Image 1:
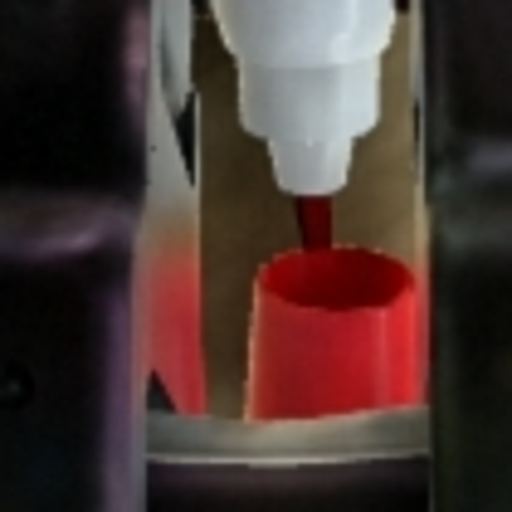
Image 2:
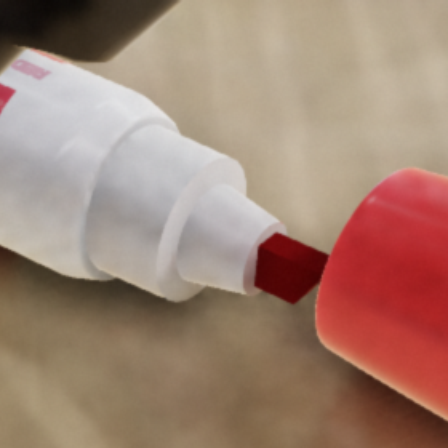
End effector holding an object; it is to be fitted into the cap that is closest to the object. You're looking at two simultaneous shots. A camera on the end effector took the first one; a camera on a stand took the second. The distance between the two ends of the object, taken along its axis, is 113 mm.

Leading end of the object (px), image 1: [315, 245]
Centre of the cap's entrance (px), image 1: [336, 278]
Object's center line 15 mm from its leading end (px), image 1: [310, 102]
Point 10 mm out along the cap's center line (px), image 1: [334, 184]
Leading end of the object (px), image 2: [332, 280]
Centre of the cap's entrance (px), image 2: [372, 260]
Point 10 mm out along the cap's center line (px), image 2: [270, 215]
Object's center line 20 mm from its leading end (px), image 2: [137, 193]
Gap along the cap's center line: 3 mm
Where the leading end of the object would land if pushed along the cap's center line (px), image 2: [359, 293]
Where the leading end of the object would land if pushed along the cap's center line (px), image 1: [316, 270]

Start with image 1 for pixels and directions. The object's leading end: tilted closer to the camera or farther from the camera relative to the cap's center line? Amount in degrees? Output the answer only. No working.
1 deg farther

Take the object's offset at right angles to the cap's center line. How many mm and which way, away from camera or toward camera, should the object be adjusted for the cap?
2 mm toward the camera.

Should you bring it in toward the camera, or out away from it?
In toward the camera
